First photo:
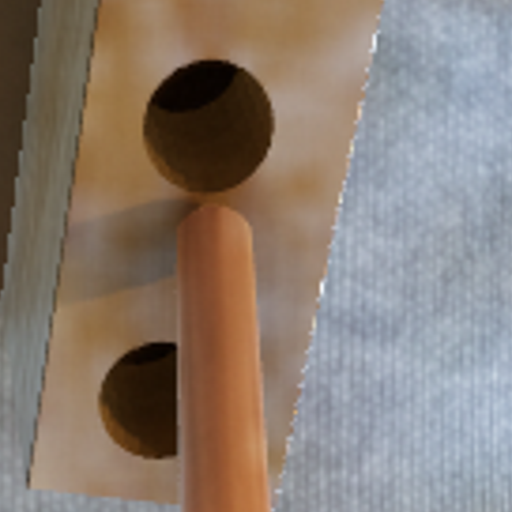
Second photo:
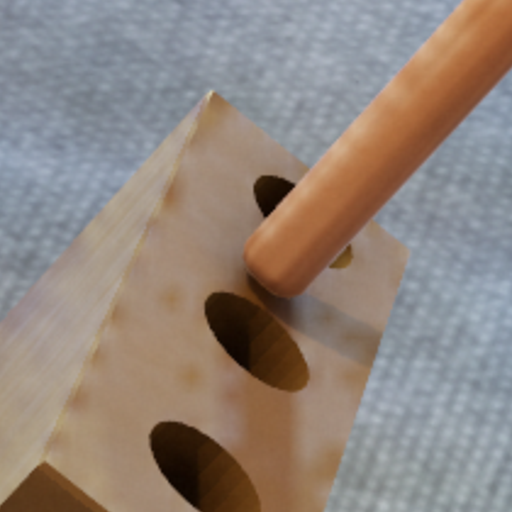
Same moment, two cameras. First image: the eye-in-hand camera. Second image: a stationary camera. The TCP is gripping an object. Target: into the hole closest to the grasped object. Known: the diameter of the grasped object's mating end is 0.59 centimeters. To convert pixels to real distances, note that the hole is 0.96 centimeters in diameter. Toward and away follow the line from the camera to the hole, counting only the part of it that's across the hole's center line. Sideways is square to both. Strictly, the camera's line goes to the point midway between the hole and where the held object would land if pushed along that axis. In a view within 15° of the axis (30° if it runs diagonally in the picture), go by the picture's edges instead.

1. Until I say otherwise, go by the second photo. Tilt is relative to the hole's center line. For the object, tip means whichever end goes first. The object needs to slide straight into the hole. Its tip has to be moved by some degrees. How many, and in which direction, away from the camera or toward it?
16.0 degrees, away from the camera.
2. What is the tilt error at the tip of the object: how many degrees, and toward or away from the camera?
16.0° toward the camera
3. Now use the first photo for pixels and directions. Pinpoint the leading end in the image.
[213, 228]
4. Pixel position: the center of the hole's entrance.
[208, 127]
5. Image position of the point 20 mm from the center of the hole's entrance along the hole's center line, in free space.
[242, 227]
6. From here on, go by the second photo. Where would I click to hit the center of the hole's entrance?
[256, 341]
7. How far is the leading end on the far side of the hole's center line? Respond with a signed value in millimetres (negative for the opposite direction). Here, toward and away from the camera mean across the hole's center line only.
+7
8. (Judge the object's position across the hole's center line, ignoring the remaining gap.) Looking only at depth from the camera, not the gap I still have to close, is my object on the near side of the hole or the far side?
It's on the far side.
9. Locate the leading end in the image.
[262, 281]
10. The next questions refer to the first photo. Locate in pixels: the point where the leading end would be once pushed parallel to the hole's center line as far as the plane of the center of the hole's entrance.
[212, 225]
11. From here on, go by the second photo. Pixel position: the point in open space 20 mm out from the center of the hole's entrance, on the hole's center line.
[430, 155]
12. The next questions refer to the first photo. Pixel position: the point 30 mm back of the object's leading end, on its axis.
[224, 500]
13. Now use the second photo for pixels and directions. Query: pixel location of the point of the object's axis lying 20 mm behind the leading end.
[444, 81]
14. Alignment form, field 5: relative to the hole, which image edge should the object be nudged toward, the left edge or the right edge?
Right edge
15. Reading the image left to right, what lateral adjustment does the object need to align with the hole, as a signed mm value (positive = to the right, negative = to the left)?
+3 mm
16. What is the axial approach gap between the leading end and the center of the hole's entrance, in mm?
1 mm
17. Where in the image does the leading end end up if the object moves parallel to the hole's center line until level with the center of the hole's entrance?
[256, 287]
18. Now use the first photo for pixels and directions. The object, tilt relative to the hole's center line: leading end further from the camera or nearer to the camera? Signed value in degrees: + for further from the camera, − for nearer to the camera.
-13.0
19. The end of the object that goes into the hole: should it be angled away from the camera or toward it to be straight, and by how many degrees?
Away from the camera, 13.0°
